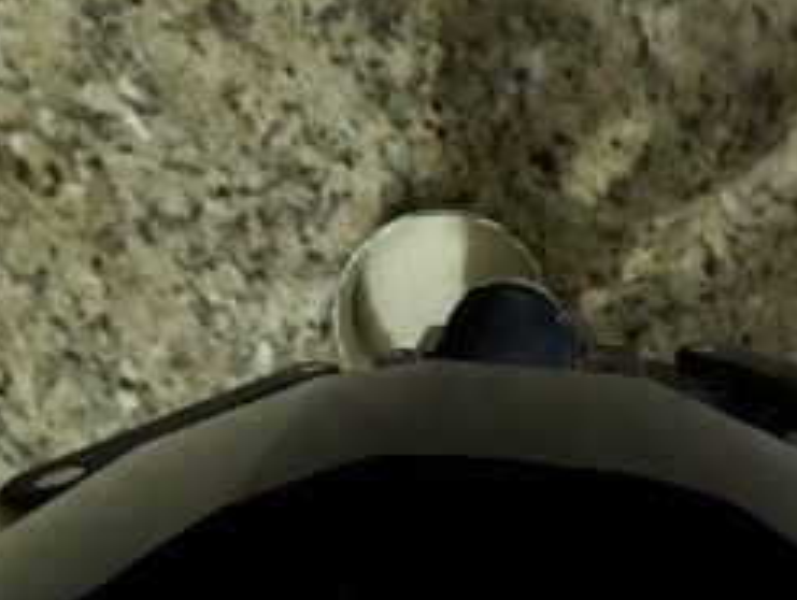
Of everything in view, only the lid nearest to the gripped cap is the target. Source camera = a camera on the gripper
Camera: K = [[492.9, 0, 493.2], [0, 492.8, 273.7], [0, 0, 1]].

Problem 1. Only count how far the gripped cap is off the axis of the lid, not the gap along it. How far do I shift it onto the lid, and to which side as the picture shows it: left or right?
22.0 mm to the left
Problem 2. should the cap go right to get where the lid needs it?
no
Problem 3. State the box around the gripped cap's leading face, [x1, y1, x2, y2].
[447, 276, 568, 393]
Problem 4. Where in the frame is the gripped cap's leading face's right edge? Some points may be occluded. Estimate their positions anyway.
(568, 340)
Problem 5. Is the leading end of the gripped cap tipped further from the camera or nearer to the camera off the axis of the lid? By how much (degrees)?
1 deg further
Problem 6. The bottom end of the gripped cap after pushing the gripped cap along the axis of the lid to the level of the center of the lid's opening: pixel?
(507, 332)
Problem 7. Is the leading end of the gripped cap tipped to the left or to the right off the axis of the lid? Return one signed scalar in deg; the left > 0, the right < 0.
-4
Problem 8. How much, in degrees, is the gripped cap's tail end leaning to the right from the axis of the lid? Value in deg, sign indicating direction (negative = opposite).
-4
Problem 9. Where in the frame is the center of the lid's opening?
(442, 319)
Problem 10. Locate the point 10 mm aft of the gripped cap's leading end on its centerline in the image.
(506, 344)
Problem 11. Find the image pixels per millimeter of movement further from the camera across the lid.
2.9
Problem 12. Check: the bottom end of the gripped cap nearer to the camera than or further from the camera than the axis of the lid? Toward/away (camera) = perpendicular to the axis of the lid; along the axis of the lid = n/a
Further
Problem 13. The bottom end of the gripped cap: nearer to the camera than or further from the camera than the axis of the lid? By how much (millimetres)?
3.5 mm further
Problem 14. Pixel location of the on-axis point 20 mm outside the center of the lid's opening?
(437, 336)
